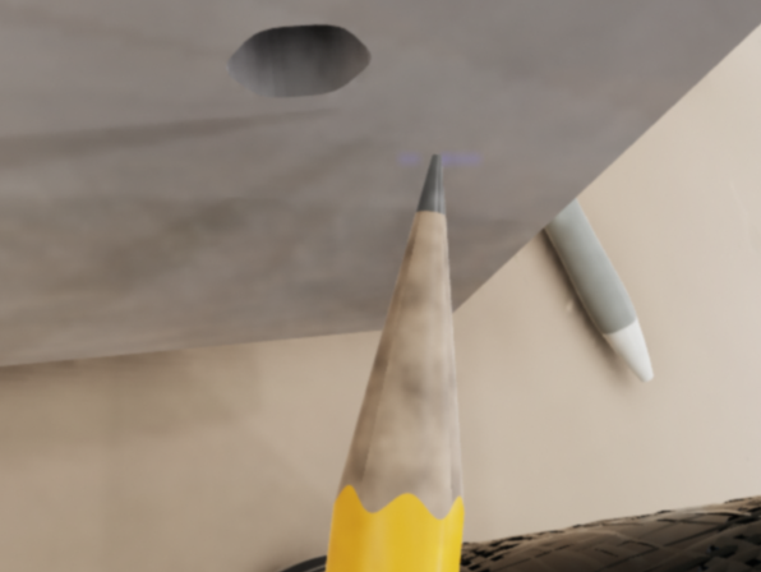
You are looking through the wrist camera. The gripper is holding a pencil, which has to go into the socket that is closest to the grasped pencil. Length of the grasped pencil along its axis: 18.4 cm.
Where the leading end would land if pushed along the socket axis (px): [427, 101]
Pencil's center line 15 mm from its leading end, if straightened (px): [481, 401]
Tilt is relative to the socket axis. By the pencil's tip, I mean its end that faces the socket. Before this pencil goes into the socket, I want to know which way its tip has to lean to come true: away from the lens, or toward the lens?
Away from the lens
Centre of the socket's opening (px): [299, 63]
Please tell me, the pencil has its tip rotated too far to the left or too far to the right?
Too far to the right.
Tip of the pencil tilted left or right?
Right
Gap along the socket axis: 3.6 mm
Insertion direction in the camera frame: [-0.16, -0.93, 0.34]
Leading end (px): [437, 154]
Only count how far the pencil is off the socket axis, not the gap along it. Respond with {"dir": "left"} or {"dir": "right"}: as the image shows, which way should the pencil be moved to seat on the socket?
{"dir": "left"}
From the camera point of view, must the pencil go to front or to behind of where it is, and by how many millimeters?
To front, 6.7 mm
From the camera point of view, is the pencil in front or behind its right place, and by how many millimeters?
Behind, 6.7 mm
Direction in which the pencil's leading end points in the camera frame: [0.10, -0.97, 0.23]
